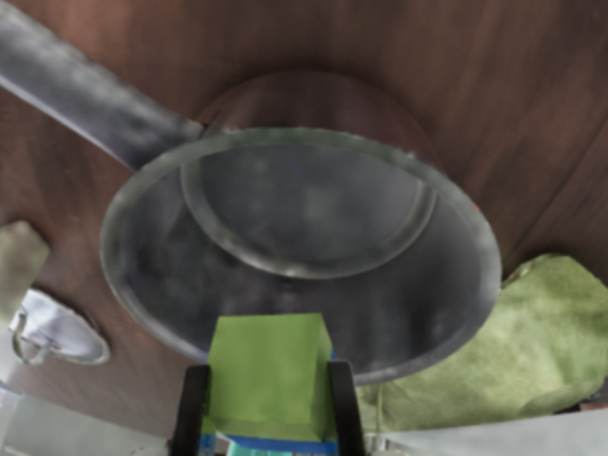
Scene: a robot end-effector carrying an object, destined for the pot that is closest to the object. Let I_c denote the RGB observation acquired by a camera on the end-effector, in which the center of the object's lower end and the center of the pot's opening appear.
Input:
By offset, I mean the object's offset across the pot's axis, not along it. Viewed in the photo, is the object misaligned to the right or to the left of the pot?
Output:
Left
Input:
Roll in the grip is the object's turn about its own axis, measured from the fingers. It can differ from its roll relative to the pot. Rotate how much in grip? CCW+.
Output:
-16.0°
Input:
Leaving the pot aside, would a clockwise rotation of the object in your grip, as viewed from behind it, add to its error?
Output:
No
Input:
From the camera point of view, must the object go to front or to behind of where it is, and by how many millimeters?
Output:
To behind, 8 mm
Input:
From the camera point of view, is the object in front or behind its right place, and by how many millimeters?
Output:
In front, 8 mm
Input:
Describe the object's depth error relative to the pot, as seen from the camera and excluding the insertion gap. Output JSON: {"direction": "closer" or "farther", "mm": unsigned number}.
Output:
{"direction": "closer", "mm": 8}
